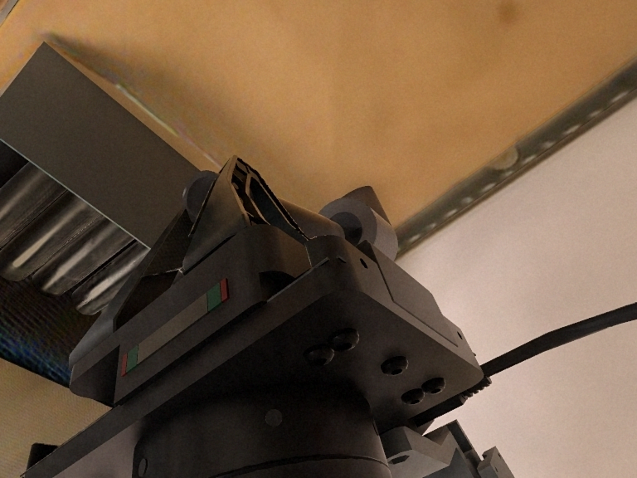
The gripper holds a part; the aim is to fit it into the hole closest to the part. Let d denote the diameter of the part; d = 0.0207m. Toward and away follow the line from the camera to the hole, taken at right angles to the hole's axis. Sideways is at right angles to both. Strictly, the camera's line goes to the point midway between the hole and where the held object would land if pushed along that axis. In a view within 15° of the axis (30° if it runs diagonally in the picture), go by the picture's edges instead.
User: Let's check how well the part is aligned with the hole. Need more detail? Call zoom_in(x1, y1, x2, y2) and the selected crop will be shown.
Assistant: zoom_in(270, 190, 390, 310)
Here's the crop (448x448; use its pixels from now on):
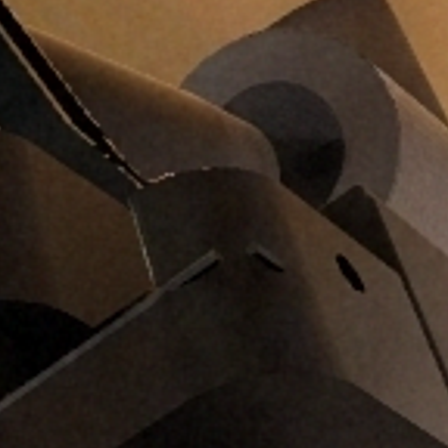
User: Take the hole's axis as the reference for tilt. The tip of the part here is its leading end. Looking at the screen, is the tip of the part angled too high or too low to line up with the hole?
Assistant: Too high
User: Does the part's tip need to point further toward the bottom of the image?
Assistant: Yes
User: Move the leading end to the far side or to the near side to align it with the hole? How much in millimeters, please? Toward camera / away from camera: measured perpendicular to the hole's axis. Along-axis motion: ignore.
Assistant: far side, 5.3 mm
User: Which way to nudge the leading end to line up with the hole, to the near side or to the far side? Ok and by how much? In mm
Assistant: far side, 5.3 mm
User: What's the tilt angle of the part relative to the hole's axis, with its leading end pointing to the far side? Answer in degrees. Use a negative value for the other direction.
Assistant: -1
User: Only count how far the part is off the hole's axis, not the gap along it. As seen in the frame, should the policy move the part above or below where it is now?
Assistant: Above
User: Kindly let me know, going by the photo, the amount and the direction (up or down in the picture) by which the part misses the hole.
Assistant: Down, 7.2 mm
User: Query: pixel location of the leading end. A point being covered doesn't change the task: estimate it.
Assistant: (219, 182)
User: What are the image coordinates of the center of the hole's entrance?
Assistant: (270, 156)
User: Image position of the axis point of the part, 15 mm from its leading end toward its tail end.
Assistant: (168, 165)
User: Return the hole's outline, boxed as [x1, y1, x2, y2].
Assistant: [198, 80, 344, 233]
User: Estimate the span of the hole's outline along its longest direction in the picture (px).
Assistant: 157 px
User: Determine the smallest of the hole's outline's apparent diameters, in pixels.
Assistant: 140 px
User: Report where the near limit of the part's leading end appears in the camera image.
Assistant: (271, 212)
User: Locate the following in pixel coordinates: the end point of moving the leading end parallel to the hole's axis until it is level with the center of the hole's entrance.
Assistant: (274, 211)
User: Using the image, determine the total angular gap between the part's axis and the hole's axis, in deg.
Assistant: 5 deg
